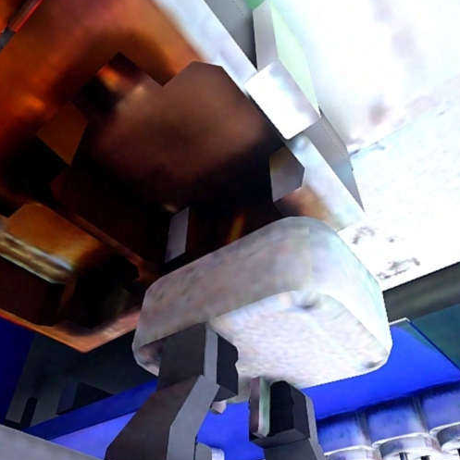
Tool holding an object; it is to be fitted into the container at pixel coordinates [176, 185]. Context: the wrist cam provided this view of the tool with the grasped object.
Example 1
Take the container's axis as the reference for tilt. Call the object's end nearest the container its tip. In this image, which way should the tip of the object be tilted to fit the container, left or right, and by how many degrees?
Left, 4 degrees
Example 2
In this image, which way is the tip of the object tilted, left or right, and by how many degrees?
Right, 4 degrees
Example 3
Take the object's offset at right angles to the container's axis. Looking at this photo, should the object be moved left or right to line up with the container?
It should be moved left.
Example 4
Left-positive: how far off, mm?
-32.1 mm
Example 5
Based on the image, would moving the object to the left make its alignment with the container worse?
No
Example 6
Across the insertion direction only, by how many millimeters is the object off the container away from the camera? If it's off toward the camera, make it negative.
+21.7 mm
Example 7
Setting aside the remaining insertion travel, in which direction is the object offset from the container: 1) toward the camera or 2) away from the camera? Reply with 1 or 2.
2
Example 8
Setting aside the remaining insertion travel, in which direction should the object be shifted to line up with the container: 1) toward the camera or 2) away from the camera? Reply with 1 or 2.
1
